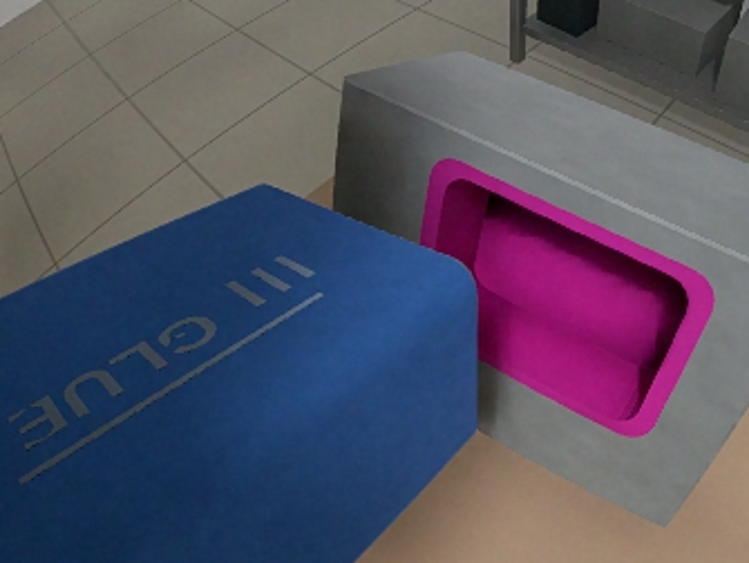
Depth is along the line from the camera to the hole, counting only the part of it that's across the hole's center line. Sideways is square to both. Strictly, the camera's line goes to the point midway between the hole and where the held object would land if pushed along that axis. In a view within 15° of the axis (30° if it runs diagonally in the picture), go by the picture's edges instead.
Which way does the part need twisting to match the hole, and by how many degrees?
Clockwise, 10°
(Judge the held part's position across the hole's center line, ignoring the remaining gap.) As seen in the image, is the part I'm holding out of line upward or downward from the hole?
upward
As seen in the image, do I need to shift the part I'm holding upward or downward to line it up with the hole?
downward
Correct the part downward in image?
Yes
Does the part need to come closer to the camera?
Yes.
